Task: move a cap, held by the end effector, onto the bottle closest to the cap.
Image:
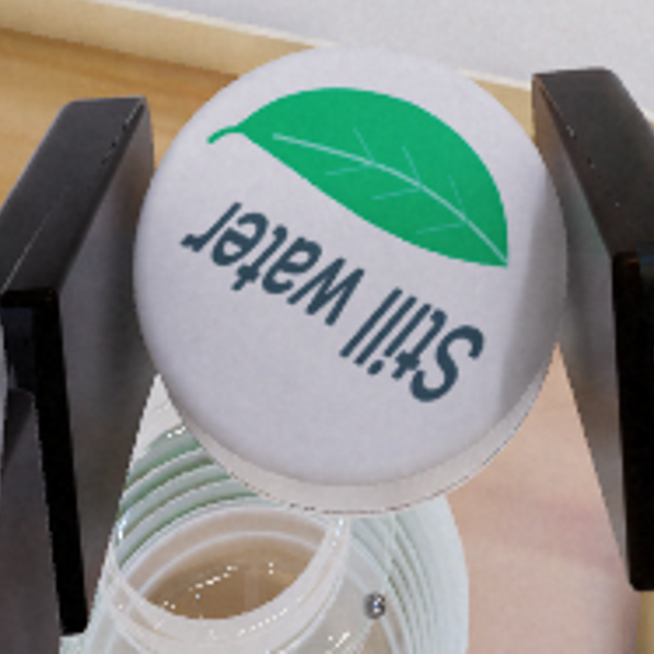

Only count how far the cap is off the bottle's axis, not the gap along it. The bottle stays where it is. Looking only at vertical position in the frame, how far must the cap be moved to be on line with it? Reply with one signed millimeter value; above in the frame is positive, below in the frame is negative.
-8.9 mm

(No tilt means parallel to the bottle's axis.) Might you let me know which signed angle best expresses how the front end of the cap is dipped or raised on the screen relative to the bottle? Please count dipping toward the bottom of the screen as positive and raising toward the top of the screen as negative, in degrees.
-6°

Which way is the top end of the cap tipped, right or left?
It's tipped left.

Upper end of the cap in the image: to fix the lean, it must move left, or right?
right

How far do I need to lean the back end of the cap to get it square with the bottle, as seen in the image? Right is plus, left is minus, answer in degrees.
4°

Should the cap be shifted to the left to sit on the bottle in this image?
Yes

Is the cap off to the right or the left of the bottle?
It's off to the right.
